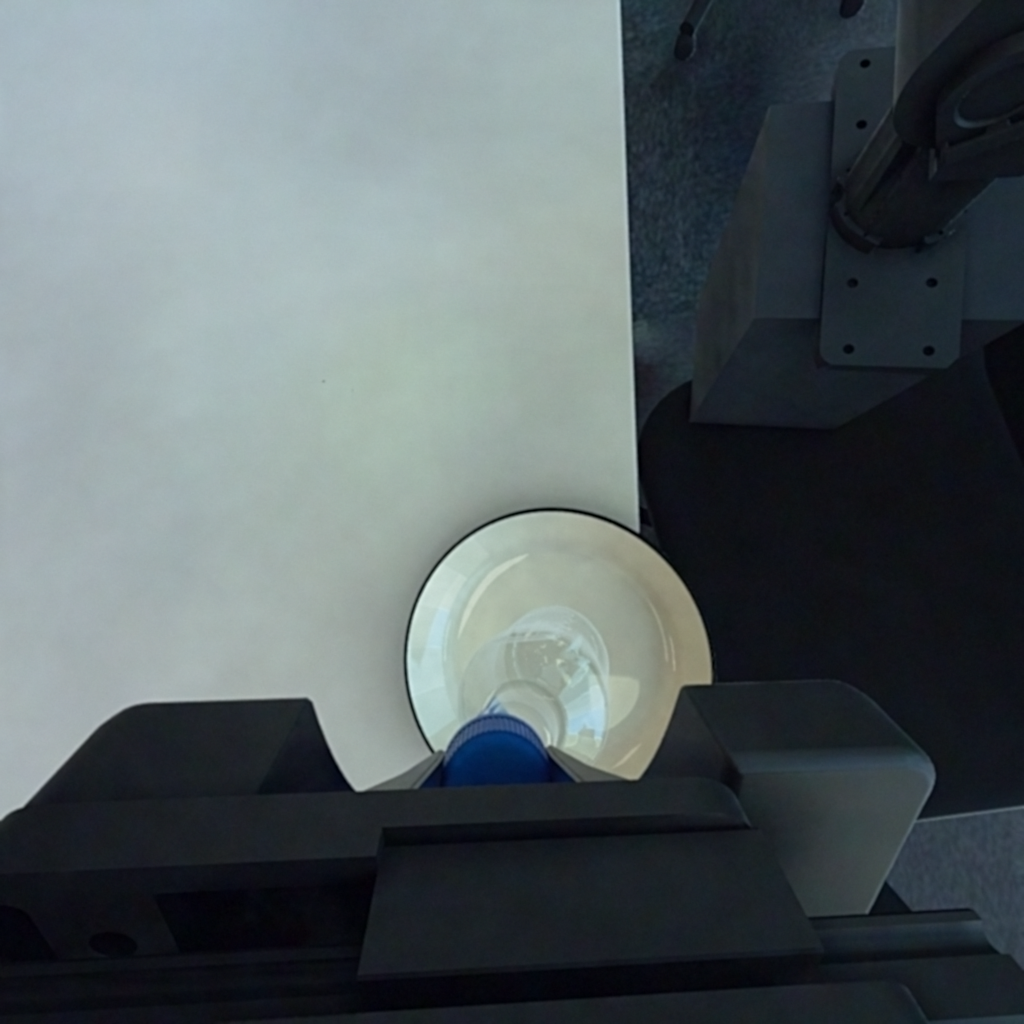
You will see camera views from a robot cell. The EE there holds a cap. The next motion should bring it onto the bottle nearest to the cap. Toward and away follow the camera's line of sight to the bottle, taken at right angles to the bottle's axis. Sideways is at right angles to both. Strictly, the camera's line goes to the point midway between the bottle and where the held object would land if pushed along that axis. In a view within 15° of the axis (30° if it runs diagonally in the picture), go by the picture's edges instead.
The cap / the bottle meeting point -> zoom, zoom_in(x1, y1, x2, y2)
zoom_in(410, 690, 600, 880)
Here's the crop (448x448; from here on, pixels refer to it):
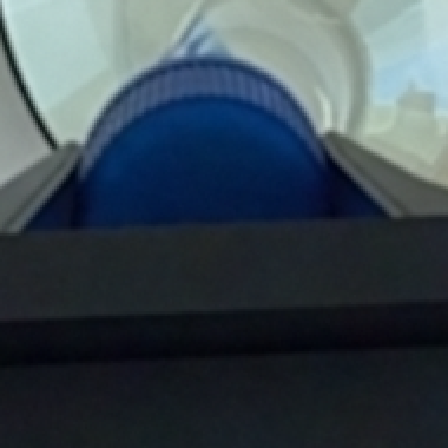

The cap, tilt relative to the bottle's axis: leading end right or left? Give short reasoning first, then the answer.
Leading end at (202, 181)
10 mm back along its center line: (203, 217)
If it were straight, that would be at (183, 218)
The difference has a component of 18.0 px right
At about 8.62 px/mm, that's 18.0 / 8.62 = 2.1 mm
Its tail end leans asin(2.1 / 10) = 12° that way, so its leading end points left
Answer: left

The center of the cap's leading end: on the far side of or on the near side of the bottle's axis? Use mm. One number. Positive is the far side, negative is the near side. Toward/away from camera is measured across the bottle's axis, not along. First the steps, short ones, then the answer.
Leading end at (202, 181), bottle at (243, 124)
Gap along the axis ≈ 14.2 mm
Pushed straight on, it lands at (225, 138)
Its miss has a component of 21.5 px to the far side
Scale that way ≈ 7.09 px/mm
Offset = 21.5 / 7.09 = 3.0 mm
Answer: +3.0

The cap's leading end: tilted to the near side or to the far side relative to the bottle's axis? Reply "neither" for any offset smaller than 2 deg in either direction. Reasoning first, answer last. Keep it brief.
Leading end at (202, 181)
10 mm back along its center line: (203, 217)
If it were straight, that would be at (183, 218)
The difference has a component of 10.7 px to the near side
At about 8.35 px/mm, that's 10.7 / 8.35 = 1.3 mm
Its tail end leans asin(1.3 / 10) = 7° that way, so its leading end points to the far side
Answer: far side
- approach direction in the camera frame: [0.19, 0.10, 0.98]
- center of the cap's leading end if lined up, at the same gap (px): (222, 167)
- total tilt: 14 deg
